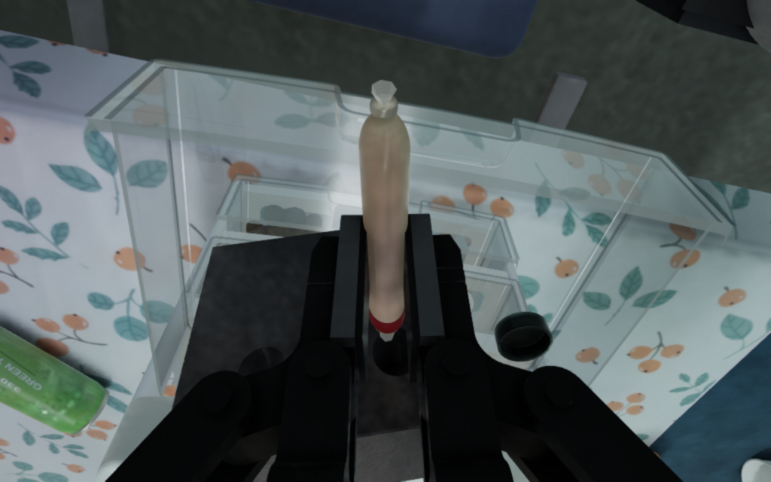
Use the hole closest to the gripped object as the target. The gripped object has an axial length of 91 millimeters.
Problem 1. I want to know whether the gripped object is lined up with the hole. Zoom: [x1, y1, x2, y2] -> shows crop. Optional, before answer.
[260, 170, 550, 460]
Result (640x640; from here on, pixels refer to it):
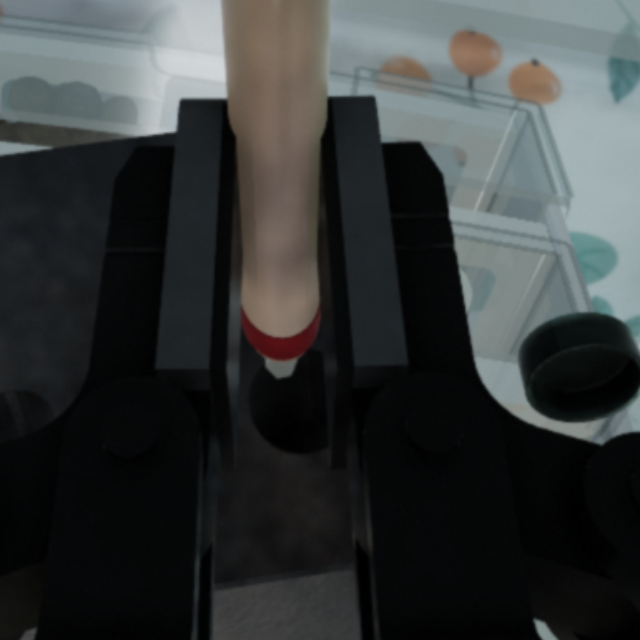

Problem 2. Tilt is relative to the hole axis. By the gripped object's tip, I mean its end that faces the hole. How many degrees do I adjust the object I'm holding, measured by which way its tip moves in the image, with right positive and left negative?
2.9°

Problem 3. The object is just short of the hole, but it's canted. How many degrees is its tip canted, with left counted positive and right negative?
+2.9°

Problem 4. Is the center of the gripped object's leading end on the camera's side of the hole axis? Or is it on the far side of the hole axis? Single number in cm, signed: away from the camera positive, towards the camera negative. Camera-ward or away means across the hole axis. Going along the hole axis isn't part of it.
0.48

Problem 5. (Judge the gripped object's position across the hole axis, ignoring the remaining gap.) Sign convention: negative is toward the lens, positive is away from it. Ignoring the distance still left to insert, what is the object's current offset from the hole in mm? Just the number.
4.8

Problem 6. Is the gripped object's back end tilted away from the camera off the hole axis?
No

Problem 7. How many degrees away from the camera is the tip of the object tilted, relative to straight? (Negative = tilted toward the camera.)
11.0°
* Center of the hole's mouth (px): [301, 398]
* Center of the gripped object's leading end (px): [281, 359]
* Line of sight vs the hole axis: 38.9°
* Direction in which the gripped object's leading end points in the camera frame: [0.01, 0.66, 0.75]
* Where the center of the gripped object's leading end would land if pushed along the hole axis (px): [283, 375]
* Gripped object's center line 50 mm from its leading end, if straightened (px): [252, 87]
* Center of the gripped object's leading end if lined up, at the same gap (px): [300, 382]
